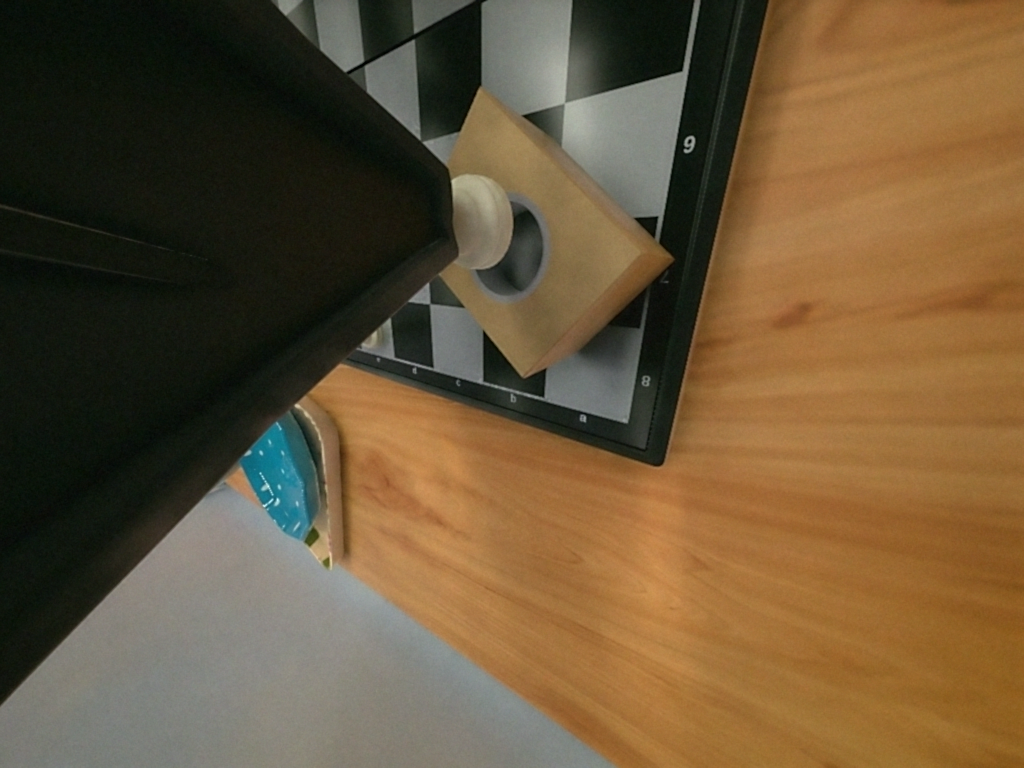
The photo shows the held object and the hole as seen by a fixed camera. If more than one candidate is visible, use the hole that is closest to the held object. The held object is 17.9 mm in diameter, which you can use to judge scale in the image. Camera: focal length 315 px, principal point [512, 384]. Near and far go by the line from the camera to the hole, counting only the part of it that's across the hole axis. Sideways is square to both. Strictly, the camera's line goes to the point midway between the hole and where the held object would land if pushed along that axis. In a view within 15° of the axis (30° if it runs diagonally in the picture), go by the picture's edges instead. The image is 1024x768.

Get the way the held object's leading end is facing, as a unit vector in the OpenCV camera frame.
[0.60, -0.31, 0.74]

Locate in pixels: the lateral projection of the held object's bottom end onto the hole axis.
[482, 248]

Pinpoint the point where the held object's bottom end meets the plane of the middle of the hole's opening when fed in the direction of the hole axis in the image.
[504, 229]

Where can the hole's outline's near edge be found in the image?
[542, 256]

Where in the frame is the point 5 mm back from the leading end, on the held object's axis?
[465, 223]

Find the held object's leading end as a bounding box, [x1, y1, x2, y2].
[453, 177, 513, 268]

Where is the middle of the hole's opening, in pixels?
[505, 250]

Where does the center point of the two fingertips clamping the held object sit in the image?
[416, 278]

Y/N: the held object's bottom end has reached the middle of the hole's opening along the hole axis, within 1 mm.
No

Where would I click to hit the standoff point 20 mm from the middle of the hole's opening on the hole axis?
[445, 244]

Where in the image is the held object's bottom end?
[481, 225]
